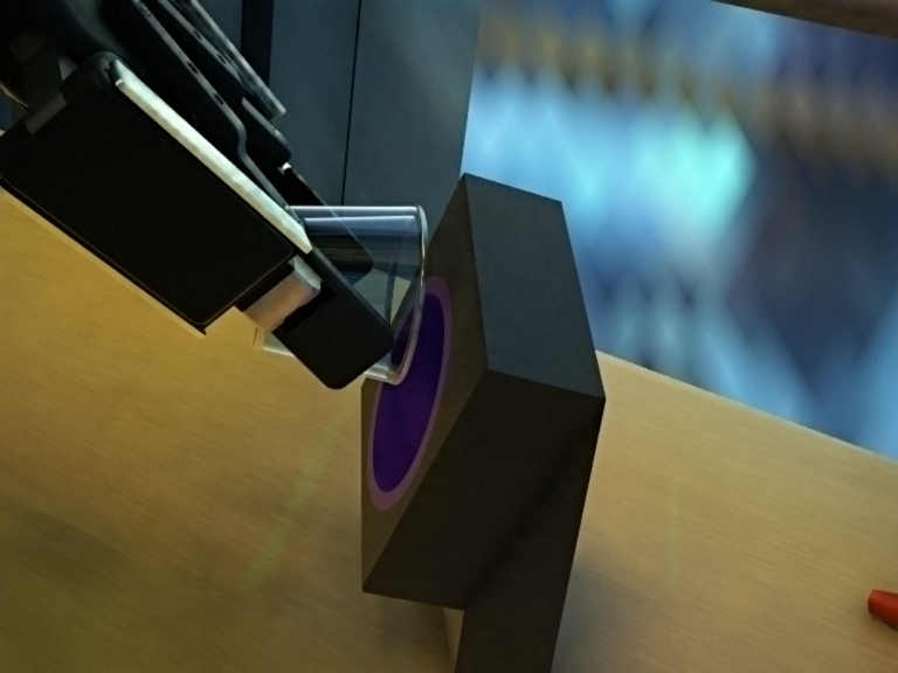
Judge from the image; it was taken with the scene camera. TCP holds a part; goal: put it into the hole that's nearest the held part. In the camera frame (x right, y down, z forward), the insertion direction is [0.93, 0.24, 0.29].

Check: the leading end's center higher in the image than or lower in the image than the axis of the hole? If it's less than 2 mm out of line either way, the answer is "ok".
Higher

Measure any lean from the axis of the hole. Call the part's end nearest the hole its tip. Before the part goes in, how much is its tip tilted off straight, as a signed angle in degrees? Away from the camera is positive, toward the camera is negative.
-4°

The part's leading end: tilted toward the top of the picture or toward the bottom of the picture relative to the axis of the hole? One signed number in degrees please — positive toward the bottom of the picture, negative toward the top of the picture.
-8

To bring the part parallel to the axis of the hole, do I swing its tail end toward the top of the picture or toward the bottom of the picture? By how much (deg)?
Up, 8°

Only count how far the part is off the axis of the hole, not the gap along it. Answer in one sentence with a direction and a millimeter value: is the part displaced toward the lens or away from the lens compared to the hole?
It is displaced 5.8 mm away from the lens.

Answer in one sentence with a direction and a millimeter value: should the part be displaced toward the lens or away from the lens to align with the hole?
It should be displaced 5.8 mm toward the lens.
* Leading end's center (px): (407, 295)
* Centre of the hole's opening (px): (406, 391)
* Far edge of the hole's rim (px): (383, 382)
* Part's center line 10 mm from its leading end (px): (371, 290)
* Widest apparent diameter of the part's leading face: 181 px
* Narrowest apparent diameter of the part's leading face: 34 px
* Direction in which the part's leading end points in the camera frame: [0.97, 0.11, 0.23]
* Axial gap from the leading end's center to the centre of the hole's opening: 0.0049 m
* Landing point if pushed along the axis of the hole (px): (424, 299)
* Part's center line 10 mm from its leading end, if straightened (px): (372, 285)
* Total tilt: 8°
